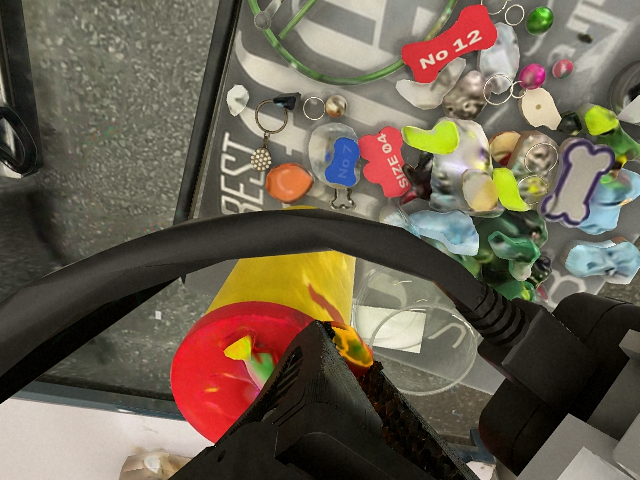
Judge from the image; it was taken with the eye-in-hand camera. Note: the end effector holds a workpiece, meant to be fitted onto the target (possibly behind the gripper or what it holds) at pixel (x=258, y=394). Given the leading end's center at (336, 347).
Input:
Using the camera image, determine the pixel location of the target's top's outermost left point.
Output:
(169, 376)
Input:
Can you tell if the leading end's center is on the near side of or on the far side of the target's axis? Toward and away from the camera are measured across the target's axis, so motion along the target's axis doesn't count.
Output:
near side
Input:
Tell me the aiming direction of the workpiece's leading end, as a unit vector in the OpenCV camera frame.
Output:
[0.09, -0.40, 0.91]
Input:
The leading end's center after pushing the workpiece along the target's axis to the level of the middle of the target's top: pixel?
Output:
(337, 342)
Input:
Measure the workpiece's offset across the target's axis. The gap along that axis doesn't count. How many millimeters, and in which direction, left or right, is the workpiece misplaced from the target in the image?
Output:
30 mm, right
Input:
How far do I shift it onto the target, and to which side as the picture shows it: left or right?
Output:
30 mm to the left
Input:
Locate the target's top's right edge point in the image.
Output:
(348, 413)
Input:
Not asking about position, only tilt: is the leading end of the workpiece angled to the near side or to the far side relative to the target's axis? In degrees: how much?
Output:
0°
